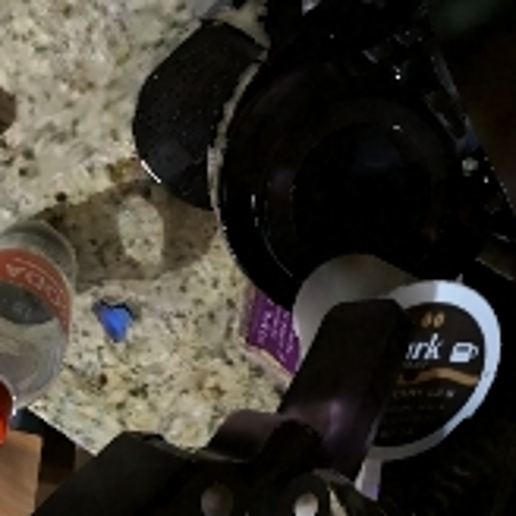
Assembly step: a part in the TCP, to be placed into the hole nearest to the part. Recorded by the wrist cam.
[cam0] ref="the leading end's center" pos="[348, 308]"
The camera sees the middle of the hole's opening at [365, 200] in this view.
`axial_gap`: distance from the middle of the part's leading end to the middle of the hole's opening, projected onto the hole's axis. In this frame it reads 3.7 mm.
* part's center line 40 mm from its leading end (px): [409, 372]
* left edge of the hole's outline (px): [290, 206]
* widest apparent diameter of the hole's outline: 154 px
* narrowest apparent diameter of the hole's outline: 135 px
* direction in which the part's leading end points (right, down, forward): [-0.34, -0.22, 0.91]
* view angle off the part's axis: 34 degrees
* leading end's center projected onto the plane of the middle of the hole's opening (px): [344, 303]

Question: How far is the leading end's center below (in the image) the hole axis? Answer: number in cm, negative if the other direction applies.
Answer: 3.30

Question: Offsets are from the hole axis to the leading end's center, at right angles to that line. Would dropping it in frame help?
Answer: No

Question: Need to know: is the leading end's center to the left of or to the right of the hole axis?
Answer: left

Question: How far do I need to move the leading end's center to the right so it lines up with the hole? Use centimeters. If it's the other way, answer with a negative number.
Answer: 0.66

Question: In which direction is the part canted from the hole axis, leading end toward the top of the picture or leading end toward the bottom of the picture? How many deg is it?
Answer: up, 1 degree
